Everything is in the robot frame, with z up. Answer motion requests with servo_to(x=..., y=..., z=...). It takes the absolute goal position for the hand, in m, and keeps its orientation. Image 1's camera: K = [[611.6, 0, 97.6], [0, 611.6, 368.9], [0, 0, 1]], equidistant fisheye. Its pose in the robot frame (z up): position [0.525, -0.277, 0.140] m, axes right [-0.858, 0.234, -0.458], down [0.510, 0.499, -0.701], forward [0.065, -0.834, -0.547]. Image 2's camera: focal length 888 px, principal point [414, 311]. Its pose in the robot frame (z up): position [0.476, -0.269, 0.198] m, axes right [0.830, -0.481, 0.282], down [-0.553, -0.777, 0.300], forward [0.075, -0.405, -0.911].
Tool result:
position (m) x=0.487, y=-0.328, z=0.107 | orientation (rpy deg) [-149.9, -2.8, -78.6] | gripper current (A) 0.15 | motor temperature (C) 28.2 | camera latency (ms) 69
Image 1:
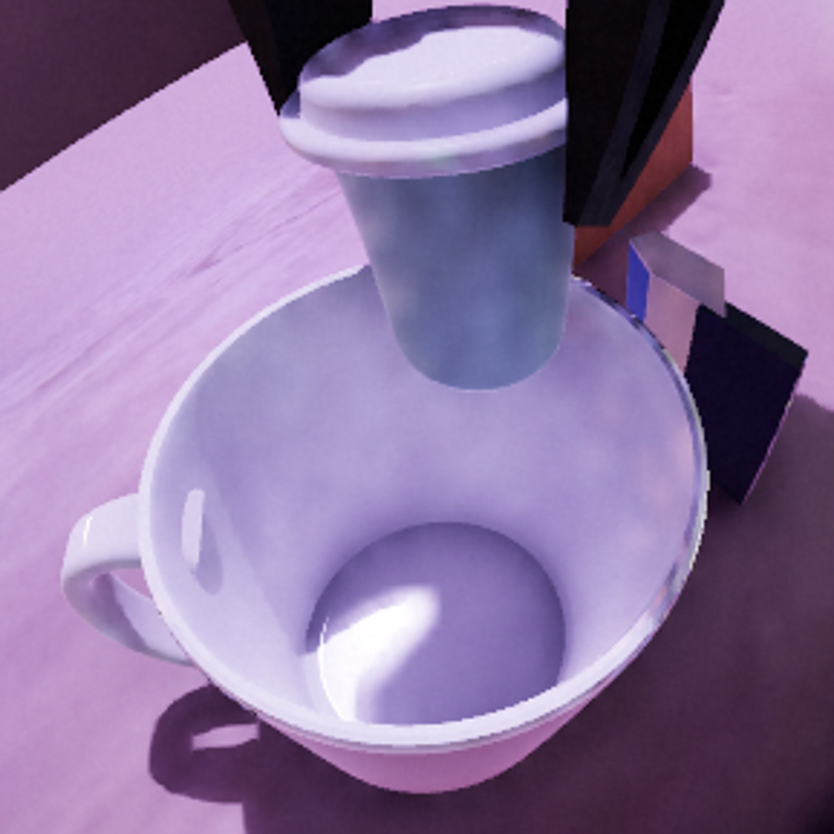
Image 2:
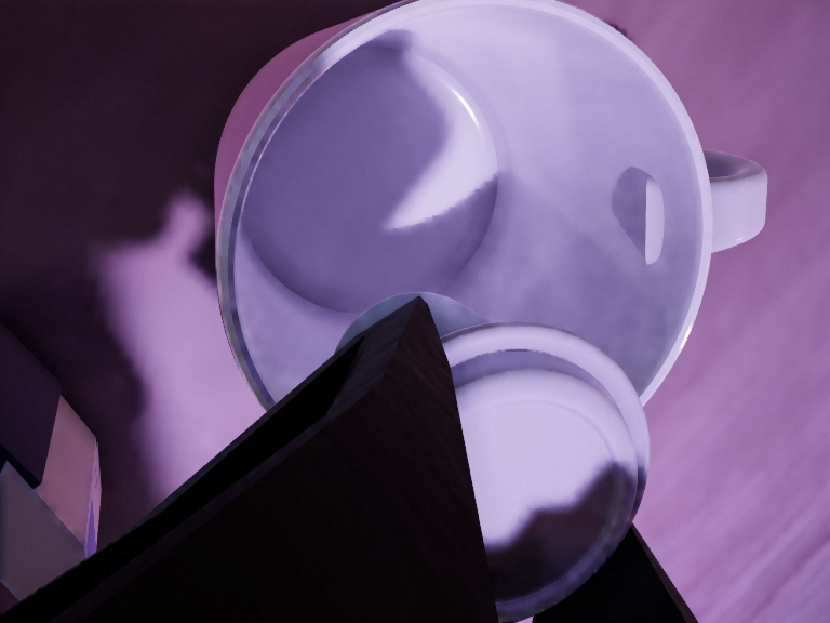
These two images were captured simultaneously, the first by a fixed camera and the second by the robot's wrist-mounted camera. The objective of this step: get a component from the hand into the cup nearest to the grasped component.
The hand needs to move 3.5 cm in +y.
servo_to(x=0.487, y=-0.293, z=0.107)
